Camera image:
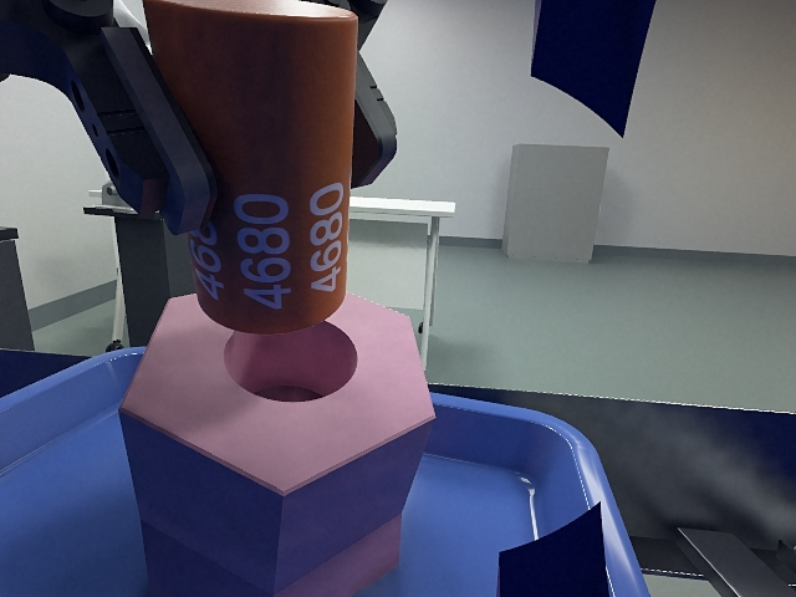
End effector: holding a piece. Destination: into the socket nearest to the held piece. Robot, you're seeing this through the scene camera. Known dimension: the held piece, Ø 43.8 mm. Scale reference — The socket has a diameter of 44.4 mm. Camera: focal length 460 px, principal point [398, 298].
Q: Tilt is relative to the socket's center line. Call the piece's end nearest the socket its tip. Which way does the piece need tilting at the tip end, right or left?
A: Left
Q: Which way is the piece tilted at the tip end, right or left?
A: Right
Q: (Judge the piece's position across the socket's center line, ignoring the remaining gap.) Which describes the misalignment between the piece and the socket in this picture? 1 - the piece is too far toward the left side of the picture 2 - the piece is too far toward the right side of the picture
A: 1
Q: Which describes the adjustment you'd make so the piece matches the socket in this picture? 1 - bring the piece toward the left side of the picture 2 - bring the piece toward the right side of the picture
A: 2
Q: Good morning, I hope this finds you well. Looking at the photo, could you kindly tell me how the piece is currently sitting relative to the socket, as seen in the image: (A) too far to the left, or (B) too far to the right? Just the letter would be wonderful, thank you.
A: A
